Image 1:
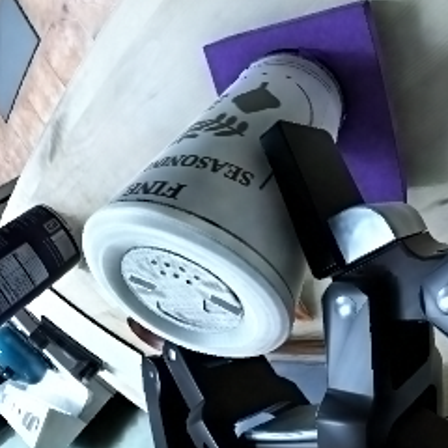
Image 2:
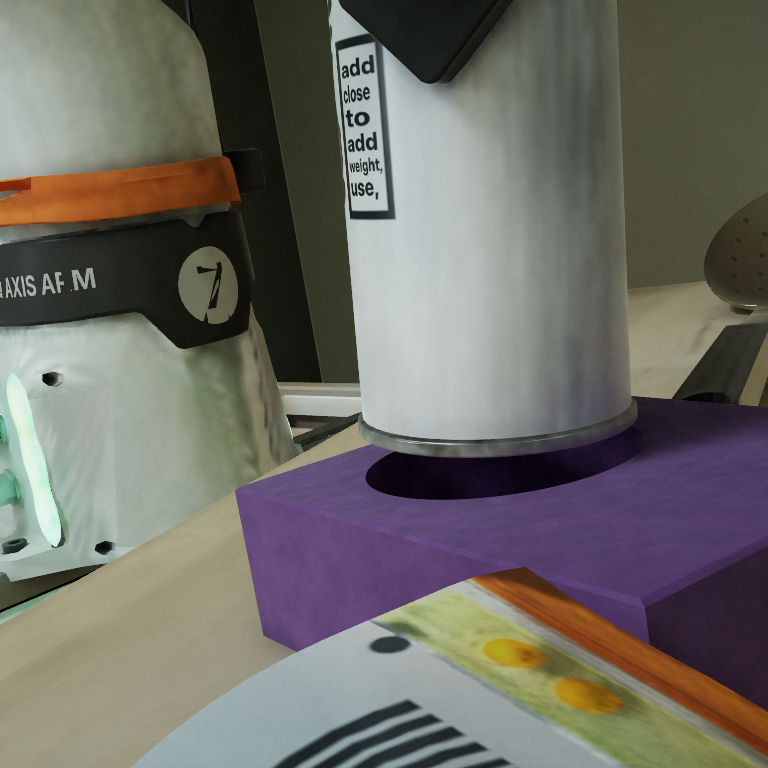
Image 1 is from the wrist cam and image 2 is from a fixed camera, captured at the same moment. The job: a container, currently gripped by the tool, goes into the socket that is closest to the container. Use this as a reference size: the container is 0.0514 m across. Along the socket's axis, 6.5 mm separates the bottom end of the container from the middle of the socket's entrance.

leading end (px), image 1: (287, 105)
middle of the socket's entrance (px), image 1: (291, 102)
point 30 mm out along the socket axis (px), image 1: (271, 127)
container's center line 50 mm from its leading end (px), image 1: (256, 163)
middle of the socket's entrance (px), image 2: (503, 454)
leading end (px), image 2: (496, 420)
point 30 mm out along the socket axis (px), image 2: (479, 296)
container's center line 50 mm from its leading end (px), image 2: (479, 146)
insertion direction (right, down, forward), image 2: [0.16, 0.97, 0.18]
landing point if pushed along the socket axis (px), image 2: (501, 453)
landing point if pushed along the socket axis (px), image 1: (291, 101)
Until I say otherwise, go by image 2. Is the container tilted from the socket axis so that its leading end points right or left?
left
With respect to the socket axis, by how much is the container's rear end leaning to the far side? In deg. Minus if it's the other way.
-1
